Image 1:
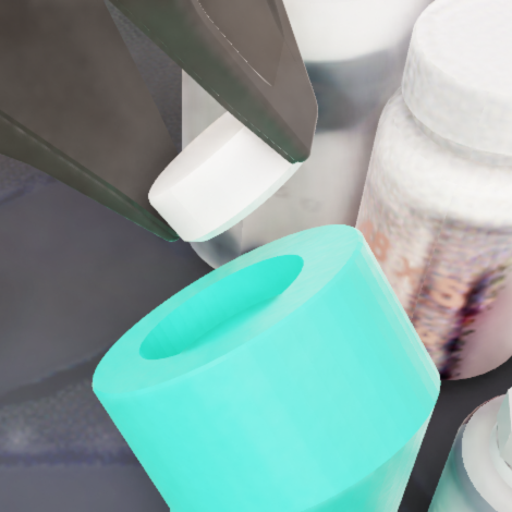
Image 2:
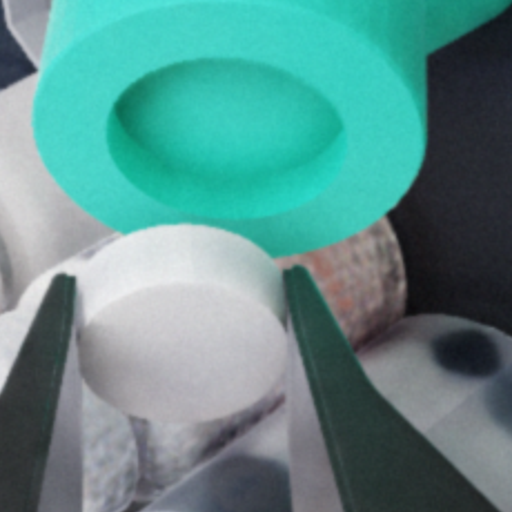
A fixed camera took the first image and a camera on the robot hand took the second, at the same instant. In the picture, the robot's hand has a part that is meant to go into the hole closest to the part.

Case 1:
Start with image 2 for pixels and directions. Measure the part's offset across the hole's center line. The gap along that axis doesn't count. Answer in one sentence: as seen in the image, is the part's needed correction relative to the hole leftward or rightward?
Its needed correction is rightward.
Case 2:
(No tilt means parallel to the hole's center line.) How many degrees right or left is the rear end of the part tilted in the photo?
7° right.
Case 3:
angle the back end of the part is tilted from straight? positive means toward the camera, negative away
+8°
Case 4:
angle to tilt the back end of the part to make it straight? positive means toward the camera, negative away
-8°
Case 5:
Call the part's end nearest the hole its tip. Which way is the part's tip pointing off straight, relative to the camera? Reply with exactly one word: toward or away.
away
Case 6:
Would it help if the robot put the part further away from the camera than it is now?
No
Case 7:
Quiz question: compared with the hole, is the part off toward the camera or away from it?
Away from it
